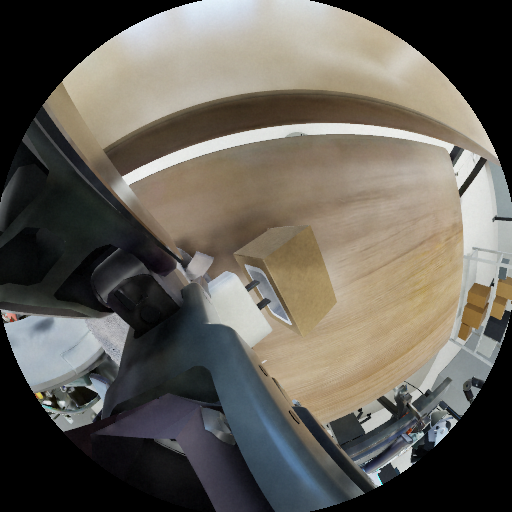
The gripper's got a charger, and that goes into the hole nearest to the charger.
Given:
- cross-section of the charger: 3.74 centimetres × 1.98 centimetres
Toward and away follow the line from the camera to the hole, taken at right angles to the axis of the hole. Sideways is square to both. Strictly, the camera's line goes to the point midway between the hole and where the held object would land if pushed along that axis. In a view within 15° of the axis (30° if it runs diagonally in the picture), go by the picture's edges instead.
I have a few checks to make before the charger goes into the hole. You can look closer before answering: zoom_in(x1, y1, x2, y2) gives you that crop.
zoom_in(190, 180, 360, 350)
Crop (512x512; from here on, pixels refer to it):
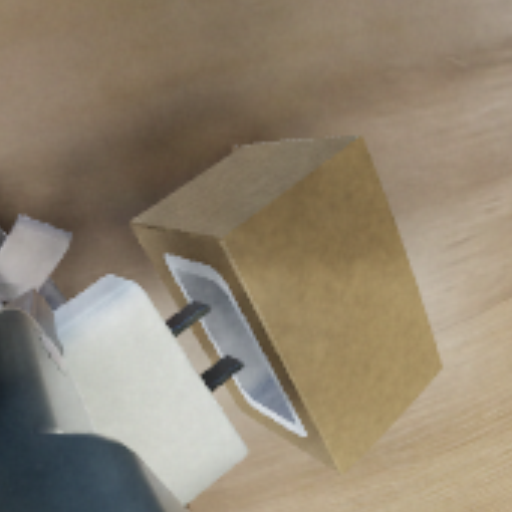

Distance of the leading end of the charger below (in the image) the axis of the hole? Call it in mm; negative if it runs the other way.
-4.4

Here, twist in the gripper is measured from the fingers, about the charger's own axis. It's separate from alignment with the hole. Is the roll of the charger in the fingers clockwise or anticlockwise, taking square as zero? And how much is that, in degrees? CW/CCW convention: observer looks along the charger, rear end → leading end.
clockwise, 1°

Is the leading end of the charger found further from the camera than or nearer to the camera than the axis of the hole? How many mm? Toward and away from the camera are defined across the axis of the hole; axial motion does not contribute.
Hard to tell from this view: probably between 18.0 mm nearer and 8.0 mm nearer. I'd look again from closer, or from another side.

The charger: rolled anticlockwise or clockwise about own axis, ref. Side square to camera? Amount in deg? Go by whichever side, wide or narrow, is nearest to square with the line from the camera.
clockwise, 25°

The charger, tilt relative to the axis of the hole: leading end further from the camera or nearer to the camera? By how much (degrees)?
nearer, 1°

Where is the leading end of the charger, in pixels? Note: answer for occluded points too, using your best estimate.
[219, 332]

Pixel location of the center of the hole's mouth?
[236, 348]

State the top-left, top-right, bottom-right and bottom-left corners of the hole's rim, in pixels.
[171, 266], [221, 283], [300, 428], [246, 396]

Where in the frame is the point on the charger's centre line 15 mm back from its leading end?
[153, 384]

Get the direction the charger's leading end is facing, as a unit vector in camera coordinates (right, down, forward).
[0.77, -0.54, 0.34]

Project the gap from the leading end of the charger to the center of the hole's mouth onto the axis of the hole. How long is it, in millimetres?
5.0 mm

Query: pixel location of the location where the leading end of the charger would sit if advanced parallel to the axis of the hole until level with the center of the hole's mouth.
[240, 316]

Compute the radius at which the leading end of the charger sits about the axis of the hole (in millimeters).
16.1 mm
